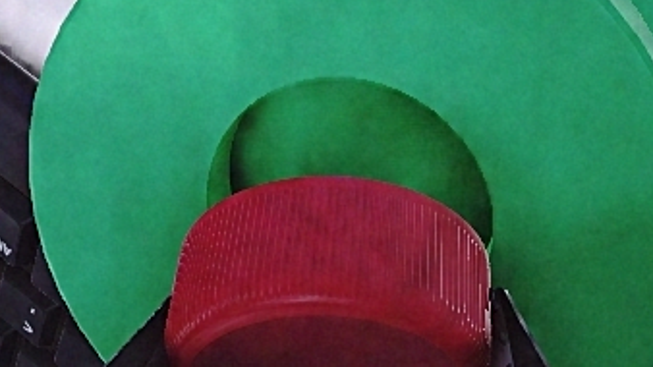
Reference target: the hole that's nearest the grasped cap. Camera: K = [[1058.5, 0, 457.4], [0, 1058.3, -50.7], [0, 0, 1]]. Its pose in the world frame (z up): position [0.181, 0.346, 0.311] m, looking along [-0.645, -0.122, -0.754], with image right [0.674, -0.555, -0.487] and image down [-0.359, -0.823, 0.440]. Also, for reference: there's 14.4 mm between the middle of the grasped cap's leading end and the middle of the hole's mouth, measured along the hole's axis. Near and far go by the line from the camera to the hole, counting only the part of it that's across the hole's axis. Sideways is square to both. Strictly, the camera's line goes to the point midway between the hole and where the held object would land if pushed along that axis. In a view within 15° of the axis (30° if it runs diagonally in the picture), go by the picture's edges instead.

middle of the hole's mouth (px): [347, 215]
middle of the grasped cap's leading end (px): [336, 272]
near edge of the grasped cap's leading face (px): [401, 186]
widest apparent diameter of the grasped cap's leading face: 309 px
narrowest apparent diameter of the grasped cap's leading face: 177 px
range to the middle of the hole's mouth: 12.5 cm
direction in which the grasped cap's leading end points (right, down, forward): [-0.01, -0.64, 0.77]
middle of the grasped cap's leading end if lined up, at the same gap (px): [311, 283]
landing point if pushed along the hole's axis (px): [369, 204]
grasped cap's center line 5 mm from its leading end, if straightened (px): [322, 300]
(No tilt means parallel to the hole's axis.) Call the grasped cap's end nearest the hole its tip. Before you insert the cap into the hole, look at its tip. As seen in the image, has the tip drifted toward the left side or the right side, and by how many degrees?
The left side, 19 degrees
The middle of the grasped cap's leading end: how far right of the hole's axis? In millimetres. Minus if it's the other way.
1.7
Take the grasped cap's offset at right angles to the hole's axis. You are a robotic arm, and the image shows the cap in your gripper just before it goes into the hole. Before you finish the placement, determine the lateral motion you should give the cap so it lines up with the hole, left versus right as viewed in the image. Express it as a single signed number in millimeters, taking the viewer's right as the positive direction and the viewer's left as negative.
-1.7 mm
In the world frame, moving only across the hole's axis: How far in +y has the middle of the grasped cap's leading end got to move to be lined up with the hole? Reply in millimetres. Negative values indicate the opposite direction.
0.2
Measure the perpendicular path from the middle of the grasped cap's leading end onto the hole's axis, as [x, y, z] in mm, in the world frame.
[-2.7, 0.2, 1.3]
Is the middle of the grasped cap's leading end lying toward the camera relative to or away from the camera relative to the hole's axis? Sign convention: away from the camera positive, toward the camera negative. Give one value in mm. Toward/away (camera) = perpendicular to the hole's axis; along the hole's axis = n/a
-2.5
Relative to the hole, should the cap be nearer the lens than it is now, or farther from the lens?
Farther
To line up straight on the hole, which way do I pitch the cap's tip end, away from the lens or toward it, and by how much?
Away from the lens, 20°
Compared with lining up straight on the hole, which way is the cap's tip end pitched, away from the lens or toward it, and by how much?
Toward the lens, 20°
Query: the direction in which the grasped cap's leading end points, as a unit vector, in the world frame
[-0.28, 0.44, -0.85]
